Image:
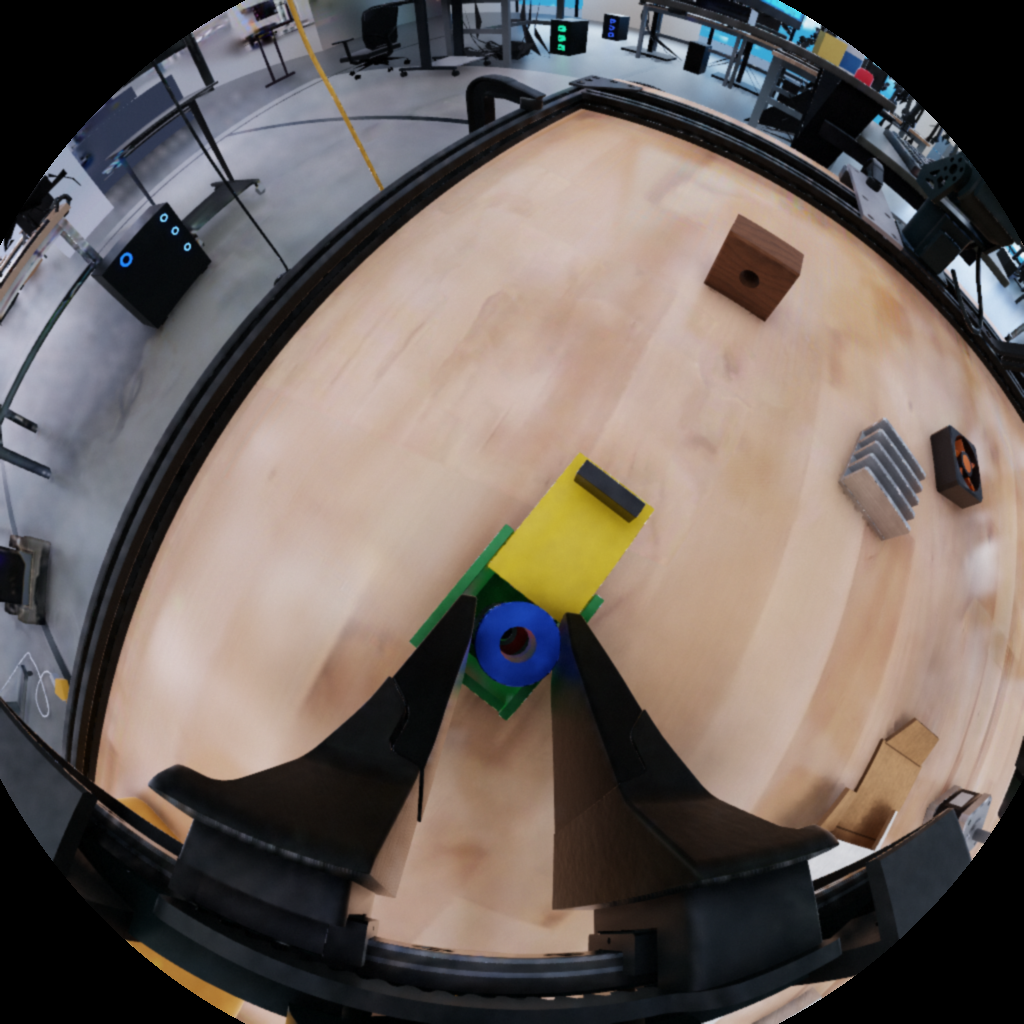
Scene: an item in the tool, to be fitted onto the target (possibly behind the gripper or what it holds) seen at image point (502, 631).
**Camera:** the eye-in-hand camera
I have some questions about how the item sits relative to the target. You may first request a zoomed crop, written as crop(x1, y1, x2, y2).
crop(430, 540, 590, 700)
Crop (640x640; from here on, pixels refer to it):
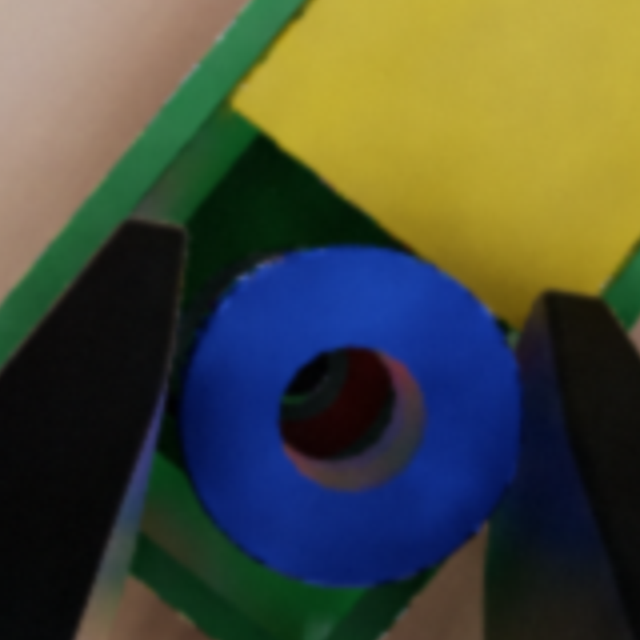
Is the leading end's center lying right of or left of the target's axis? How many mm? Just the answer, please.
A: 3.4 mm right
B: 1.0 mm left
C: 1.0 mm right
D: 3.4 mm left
A
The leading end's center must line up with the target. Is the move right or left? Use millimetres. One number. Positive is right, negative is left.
-3.4
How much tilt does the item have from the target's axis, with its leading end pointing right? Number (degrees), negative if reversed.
-6
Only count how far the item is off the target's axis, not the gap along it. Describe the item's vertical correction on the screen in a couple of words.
Move it up
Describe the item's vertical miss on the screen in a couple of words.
Too far down
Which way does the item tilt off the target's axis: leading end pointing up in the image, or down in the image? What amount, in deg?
0 degrees
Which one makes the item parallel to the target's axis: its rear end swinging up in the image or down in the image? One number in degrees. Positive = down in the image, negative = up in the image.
0
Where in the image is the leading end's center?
[330, 398]
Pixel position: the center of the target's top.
[290, 365]
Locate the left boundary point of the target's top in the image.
[169, 363]
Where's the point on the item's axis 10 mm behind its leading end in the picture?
[346, 412]
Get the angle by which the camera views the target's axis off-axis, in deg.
4
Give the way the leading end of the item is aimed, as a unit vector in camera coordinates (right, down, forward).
[-0.09, 0.23, 0.97]
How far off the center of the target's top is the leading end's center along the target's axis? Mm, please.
Hard to tell when looking along the axis: probably 19 to 33 mm. A look from the side would settle it.
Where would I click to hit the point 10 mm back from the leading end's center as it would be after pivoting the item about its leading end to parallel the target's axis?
[328, 412]
